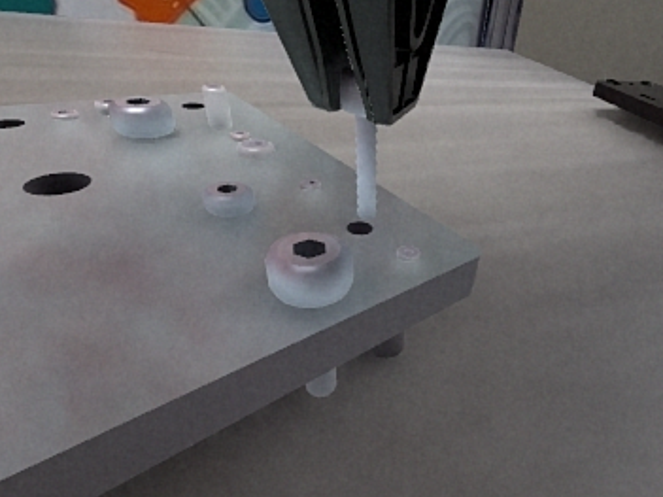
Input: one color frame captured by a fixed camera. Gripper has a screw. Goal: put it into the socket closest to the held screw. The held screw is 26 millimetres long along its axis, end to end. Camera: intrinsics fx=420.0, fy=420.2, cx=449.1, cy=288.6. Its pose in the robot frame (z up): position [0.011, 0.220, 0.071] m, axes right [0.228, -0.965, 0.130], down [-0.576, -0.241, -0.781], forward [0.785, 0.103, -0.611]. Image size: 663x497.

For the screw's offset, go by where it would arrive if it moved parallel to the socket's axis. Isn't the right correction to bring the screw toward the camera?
Yes
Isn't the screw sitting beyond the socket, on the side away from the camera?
Yes
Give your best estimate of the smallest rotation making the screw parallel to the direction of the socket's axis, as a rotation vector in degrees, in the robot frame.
[1, 0, 0]
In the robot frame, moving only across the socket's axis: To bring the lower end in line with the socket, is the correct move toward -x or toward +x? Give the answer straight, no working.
-x
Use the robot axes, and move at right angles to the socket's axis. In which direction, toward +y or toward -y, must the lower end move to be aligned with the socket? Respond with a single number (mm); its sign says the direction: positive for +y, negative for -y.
0.6
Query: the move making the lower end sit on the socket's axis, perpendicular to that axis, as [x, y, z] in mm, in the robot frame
[-2.0, 0.6, 0.0]
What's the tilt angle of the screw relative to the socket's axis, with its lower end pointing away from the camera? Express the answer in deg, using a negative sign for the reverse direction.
-0.8
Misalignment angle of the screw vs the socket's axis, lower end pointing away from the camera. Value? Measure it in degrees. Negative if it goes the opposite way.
-0.8
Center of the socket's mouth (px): (359, 228)
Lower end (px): (366, 215)
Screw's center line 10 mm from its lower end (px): (366, 164)
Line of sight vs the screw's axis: 62.0°
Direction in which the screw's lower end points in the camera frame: [-0.11, 0.79, 0.60]
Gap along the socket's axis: 1.9 mm
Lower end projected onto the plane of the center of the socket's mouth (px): (366, 223)
